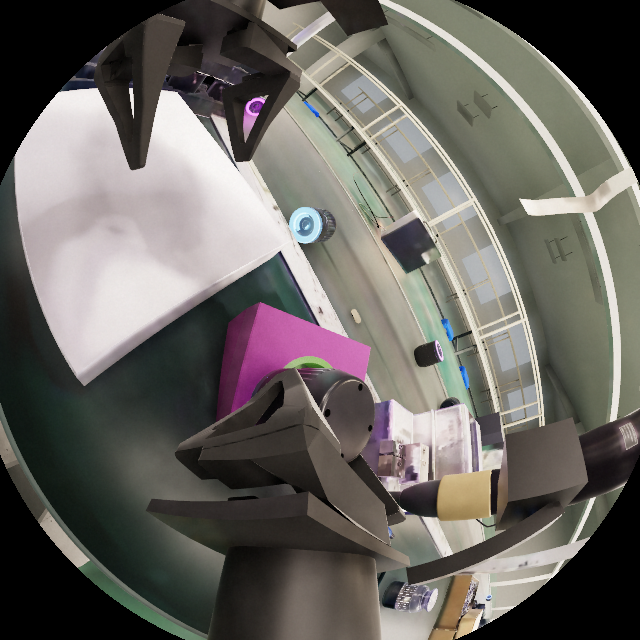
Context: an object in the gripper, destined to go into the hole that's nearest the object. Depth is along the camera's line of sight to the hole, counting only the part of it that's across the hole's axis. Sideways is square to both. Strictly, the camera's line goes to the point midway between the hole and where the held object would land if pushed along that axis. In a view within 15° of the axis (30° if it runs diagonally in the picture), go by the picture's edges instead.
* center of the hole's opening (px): [308, 398]
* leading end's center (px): [282, 406]
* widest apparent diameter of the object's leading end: 75 px
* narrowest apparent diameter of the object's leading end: 62 px
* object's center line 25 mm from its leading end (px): [304, 411]
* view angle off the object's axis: 36.5 degrees
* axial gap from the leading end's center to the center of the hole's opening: 9.3 mm
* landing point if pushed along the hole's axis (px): [277, 403]
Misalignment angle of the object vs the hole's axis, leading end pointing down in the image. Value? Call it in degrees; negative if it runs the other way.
5.4
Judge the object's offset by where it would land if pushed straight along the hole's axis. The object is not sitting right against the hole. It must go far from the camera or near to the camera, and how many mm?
Far from the camera, by 25.9 mm.
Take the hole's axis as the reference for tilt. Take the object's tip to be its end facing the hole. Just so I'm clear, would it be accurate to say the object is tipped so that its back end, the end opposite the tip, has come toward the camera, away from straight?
No
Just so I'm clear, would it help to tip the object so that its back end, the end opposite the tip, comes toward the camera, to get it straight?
Yes
